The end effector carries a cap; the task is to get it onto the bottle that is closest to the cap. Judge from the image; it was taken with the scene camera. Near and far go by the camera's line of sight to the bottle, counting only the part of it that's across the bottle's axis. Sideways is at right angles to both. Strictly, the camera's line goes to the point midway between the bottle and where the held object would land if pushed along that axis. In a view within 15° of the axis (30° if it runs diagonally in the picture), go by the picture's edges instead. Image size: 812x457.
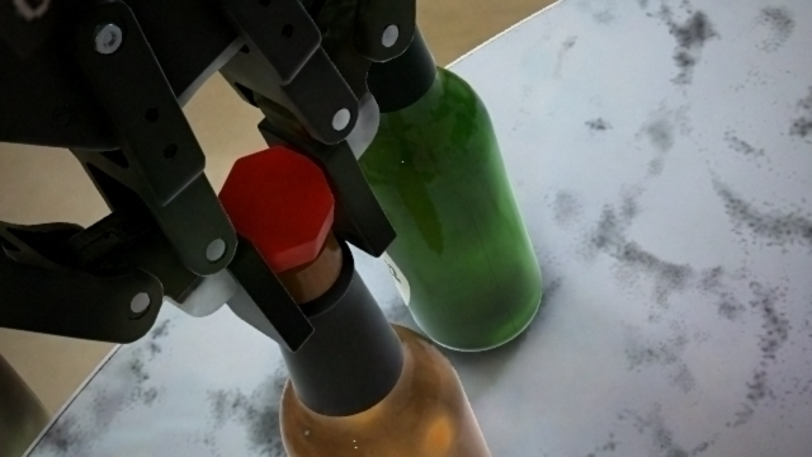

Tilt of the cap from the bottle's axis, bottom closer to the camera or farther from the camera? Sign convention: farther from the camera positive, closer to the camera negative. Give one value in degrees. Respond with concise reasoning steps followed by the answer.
Bottom at (274, 218)
10 mm back along its center line: (274, 204)
If it were straight, that would be at (259, 191)
The difference has a component of 14.8 px closer to the camera
At about 3.6 px/mm, that's 14.8 / 3.6 = 4.1 mm
Its upper end leans asin(4.1 / 10) = 24° that way, so its bottom points farther from the camera
Answer: 24

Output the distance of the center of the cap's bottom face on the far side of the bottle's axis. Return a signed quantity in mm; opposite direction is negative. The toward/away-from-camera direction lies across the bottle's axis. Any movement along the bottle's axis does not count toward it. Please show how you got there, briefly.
Bottom at (274, 218), bottle at (285, 239)
Gap along the axis ≈ 8.2 mm
Pushed straight on, it lands at (286, 240)
Its miss has a component of 1.5 px closer to the camera
Scale that way ≈ 3.51 px/mm
Offset = 1.5 / 3.51 = 0.4 mm
Answer: -0.4

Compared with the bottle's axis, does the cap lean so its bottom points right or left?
Left
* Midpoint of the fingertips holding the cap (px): (316, 277)
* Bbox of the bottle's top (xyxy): [241, 201, 329, 278]
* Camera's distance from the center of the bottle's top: 29.9 cm
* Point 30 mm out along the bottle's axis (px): (239, 157)
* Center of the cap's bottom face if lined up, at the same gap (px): (273, 218)
